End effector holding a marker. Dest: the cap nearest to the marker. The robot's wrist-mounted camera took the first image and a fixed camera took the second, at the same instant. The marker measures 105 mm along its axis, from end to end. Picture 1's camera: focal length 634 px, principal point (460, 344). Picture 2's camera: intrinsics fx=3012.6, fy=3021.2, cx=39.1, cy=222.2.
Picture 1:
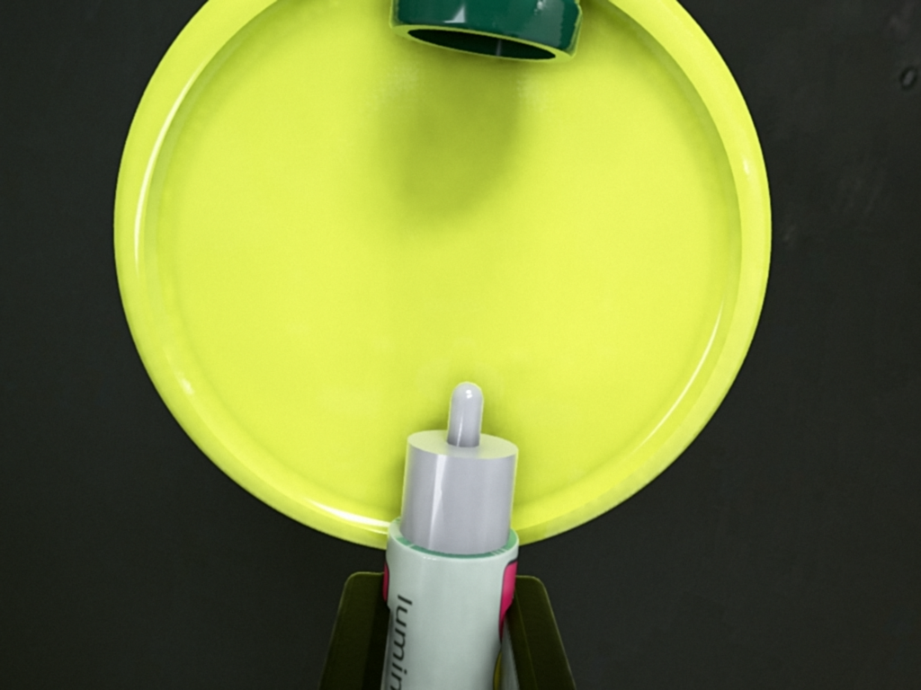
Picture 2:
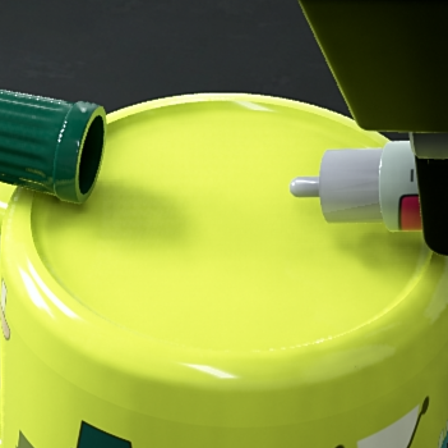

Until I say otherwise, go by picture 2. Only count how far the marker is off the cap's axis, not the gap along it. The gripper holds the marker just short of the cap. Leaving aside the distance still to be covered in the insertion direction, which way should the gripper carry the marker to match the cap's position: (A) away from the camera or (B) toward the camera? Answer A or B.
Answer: B
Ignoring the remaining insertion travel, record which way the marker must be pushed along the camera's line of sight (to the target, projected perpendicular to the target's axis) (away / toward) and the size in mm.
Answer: Toward, 4.4 mm
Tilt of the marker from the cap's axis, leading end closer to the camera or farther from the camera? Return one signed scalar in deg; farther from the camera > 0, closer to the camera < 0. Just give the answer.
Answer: 6
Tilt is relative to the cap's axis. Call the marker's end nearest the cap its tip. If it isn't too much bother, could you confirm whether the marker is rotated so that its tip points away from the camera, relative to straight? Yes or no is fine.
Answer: Yes
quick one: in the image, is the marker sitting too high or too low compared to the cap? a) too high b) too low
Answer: a
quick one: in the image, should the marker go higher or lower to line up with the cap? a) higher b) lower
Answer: b
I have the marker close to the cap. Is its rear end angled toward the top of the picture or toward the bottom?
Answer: Top
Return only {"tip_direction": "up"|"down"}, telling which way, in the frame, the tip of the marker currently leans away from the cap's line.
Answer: {"tip_direction": "down"}
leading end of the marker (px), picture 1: (468, 382)
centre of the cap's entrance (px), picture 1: (481, 45)
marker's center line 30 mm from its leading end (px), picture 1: (447, 619)
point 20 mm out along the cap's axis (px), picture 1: (452, 243)
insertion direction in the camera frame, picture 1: [0.15, -0.94, -0.32]
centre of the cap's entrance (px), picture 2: (91, 154)
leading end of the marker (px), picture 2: (289, 187)
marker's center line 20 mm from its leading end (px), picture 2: (396, 184)
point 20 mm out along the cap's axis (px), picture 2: (195, 176)
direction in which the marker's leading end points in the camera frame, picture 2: [-0.93, 0.02, 0.36]
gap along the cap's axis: 36.6 mm
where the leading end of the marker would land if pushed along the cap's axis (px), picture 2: (98, 148)
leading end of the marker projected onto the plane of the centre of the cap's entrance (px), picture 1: (523, 54)
